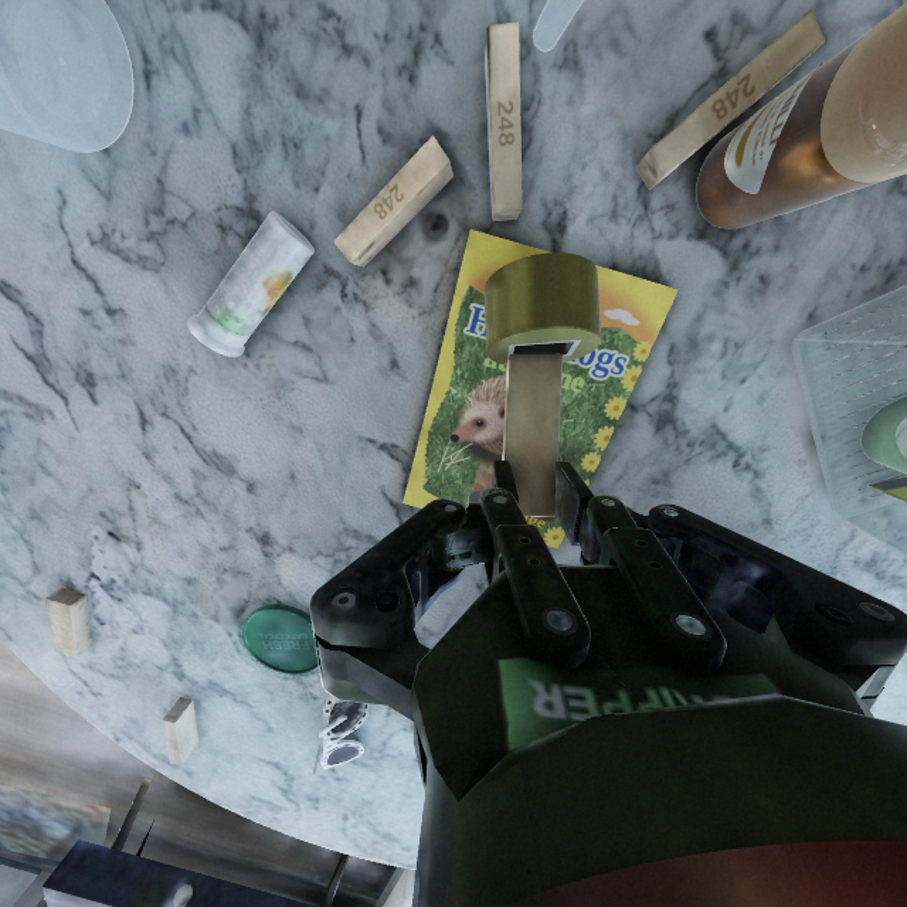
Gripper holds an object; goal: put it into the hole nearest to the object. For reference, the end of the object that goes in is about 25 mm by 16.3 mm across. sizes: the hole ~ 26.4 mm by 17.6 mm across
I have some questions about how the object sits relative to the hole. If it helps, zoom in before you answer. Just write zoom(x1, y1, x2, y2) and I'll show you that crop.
zoom(410, 290, 650, 530)
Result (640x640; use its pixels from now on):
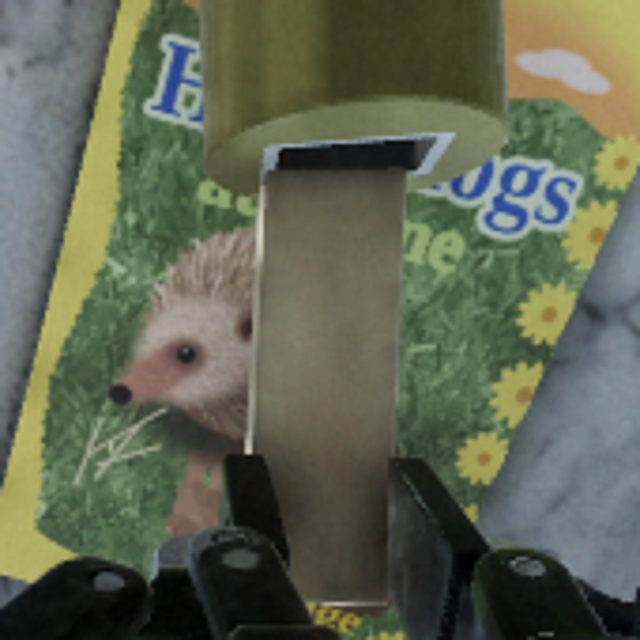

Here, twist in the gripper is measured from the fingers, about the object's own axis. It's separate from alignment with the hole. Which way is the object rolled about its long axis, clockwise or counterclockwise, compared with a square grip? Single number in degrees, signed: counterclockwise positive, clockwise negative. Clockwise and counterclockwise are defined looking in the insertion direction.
+3

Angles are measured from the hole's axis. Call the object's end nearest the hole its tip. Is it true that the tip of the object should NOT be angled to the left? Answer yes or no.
no

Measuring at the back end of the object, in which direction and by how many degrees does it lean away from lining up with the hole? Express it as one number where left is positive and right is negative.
+3°

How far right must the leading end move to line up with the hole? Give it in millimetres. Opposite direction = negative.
+4

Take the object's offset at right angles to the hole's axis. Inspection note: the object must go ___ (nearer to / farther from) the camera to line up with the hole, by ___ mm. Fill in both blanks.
Nearer to, 7 mm

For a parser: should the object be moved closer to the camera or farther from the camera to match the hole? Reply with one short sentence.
It should be moved closer to the camera.

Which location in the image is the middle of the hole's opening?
(351, 159)

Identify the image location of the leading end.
(329, 181)

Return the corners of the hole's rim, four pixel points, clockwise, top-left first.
(278, 146), (438, 136), (417, 171), (273, 180)

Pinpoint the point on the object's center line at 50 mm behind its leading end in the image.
(324, 454)

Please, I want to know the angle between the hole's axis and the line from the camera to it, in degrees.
71 deg

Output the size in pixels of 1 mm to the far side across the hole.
1.9

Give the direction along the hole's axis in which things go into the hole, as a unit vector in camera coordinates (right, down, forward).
[-0.03, -1.00, 0.06]

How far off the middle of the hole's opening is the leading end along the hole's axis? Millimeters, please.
1 mm

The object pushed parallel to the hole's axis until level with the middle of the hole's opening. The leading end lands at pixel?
(328, 174)
